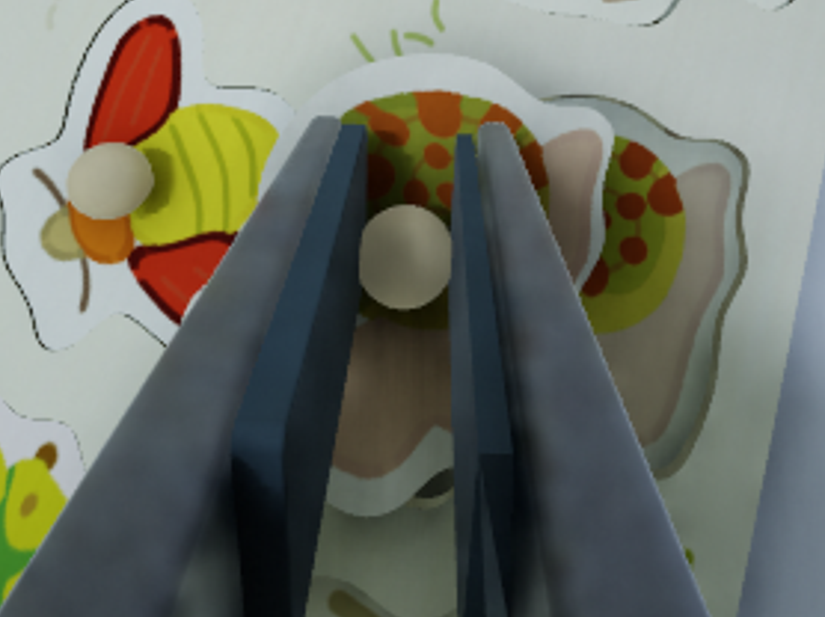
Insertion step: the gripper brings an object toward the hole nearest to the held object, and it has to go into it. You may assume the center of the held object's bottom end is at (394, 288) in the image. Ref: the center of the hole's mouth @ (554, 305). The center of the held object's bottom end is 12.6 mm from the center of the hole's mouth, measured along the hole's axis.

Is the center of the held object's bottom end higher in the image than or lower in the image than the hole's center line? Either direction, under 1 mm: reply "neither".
Higher
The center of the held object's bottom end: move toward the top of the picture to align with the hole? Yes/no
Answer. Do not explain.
No
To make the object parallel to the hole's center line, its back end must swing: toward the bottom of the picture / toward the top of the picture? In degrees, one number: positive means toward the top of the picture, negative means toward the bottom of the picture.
7
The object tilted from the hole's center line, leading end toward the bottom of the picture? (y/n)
No
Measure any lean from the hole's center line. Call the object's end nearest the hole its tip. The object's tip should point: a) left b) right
b
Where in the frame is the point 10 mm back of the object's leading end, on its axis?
(391, 306)
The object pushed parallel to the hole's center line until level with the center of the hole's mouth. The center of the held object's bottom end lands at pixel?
(409, 280)
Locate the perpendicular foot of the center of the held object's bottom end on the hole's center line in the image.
(560, 317)
